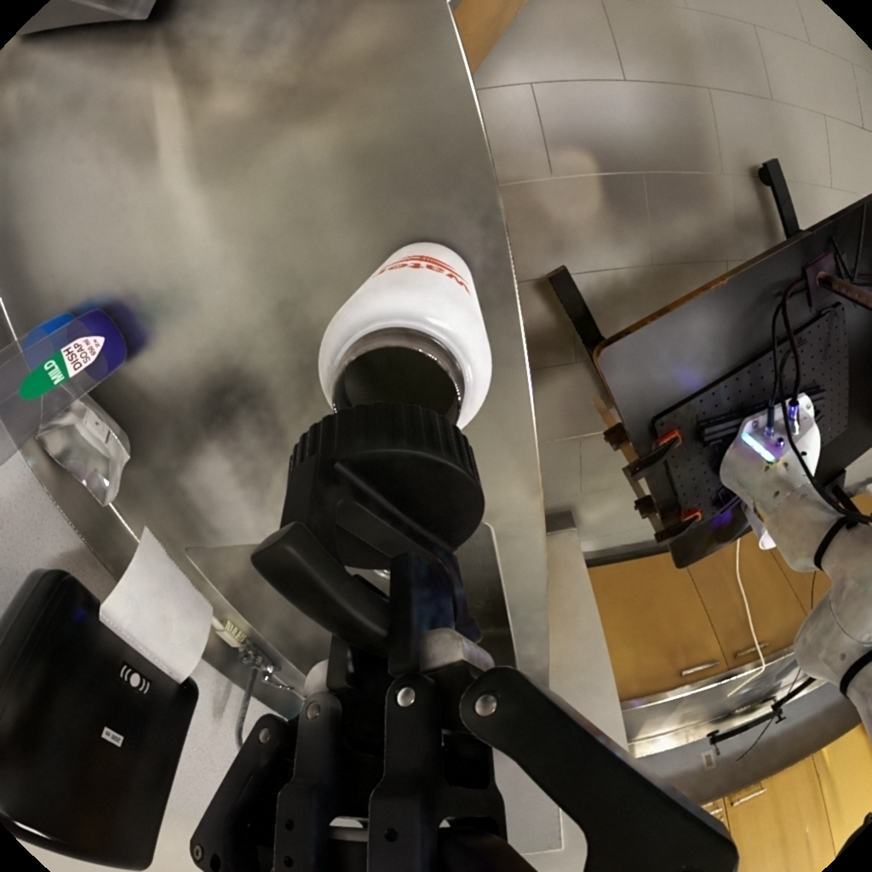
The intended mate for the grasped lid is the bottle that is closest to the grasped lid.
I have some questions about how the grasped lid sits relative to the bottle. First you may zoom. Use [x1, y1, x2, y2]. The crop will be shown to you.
[120, 190, 570, 640]
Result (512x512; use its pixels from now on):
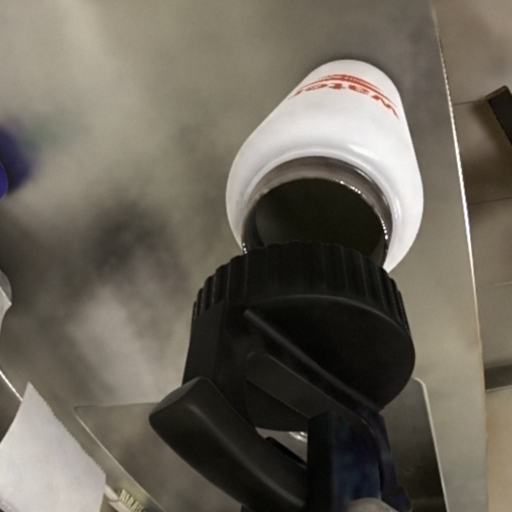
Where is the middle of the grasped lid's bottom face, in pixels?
(298, 324)
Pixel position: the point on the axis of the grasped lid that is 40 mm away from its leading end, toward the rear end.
(305, 432)
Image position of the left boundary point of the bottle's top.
(240, 228)
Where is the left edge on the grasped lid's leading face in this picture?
(192, 314)
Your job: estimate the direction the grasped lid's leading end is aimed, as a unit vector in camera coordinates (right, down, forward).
[-0.13, -0.67, 0.73]
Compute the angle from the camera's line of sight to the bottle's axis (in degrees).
30°
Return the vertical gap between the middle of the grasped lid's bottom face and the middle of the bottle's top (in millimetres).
36.8 mm
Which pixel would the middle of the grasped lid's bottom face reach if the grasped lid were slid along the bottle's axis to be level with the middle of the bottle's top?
(312, 264)
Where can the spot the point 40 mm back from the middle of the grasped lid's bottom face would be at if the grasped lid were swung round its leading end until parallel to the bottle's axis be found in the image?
(278, 420)
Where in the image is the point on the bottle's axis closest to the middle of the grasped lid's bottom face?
(299, 302)
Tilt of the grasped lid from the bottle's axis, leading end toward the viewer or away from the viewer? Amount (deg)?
toward, 6°
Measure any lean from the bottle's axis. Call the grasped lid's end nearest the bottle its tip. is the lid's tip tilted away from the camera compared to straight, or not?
no
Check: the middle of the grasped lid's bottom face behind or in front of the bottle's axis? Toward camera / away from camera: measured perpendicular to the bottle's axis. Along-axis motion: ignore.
behind
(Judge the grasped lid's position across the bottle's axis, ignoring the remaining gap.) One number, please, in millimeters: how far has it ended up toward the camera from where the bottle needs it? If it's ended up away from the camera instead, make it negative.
-8.6 mm
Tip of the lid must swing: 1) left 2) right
2
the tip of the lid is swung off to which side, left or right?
left
